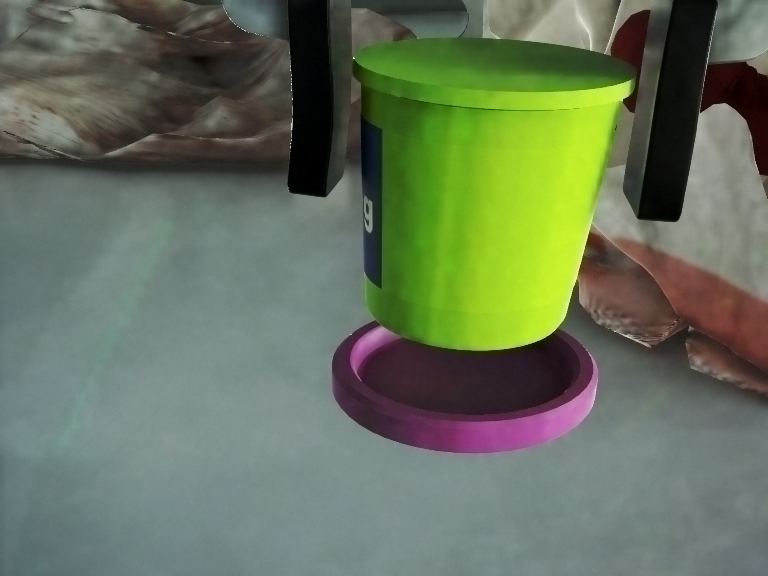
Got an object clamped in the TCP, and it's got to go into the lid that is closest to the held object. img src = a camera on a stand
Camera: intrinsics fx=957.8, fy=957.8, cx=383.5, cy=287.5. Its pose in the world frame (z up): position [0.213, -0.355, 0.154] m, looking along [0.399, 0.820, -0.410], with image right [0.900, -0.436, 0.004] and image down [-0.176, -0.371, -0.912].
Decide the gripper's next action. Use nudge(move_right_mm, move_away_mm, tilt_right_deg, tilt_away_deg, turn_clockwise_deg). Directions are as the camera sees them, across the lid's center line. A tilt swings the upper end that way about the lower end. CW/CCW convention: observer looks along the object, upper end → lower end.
nudge(0.3, -0.3, -2, 0, 0)
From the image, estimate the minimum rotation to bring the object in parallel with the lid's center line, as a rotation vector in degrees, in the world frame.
[-1, -1, 0]
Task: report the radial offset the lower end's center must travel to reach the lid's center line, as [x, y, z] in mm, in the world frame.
[0.1, -0.4, 0.0]
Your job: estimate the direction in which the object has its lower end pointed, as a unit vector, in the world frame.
[-0.03, 0.02, -1.00]
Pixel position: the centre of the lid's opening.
(463, 358)
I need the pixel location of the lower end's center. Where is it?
(464, 307)
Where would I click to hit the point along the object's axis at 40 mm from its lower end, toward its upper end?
(480, 98)
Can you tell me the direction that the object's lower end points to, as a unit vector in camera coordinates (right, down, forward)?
[-0.03, 0.91, 0.42]
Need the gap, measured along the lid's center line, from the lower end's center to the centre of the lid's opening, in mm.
10.6 mm
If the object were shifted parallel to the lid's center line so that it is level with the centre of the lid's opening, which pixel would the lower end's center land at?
(462, 357)
